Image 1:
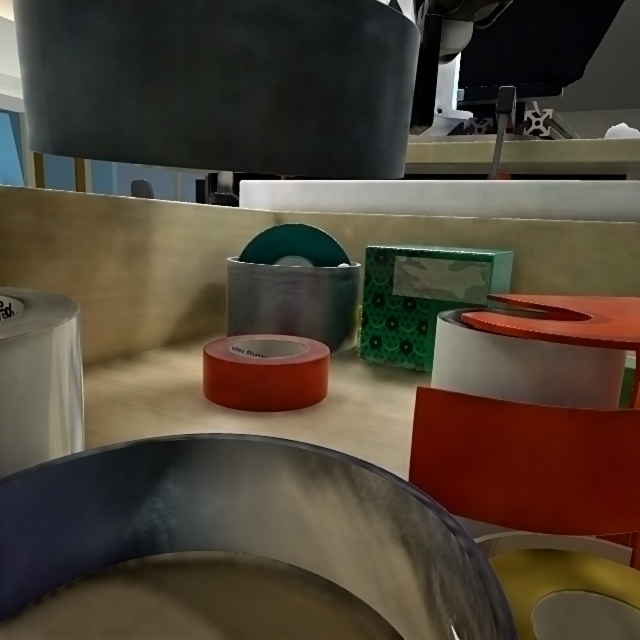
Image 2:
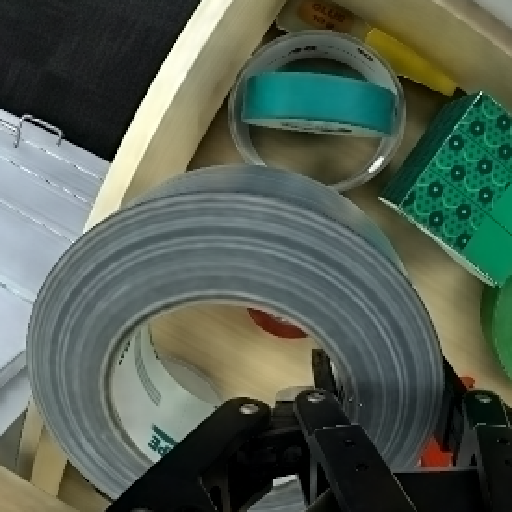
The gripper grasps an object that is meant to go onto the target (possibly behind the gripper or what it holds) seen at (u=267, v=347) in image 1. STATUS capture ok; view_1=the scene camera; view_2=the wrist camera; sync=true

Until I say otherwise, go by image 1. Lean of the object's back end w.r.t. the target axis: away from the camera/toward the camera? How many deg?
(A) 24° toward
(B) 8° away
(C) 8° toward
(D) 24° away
C
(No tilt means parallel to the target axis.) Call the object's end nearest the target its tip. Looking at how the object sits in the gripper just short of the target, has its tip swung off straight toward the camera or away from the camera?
Its tip has swung 8° away from the camera.
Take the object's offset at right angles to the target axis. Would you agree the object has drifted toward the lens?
No
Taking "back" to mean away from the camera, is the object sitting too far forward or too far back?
too far back
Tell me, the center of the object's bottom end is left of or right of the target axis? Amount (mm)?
16.7 mm left
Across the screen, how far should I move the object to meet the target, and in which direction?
16.7 mm to the right
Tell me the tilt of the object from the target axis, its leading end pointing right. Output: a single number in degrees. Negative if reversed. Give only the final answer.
-1
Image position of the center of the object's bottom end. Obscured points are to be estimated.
(229, 163)
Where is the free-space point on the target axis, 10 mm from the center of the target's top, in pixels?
(267, 324)
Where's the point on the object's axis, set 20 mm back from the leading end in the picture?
(230, 109)
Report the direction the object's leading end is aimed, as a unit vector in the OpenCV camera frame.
[-0.08, 0.94, 0.32]
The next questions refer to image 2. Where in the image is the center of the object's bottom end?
(241, 337)
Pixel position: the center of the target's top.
(291, 295)
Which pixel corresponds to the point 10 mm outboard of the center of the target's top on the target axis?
(290, 301)
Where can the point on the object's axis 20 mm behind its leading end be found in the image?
(235, 364)
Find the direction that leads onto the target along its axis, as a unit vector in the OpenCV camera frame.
[0.00, -0.41, 0.91]
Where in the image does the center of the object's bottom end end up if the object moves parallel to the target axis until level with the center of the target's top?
(261, 286)
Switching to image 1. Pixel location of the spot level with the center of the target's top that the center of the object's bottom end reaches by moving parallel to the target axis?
(228, 343)
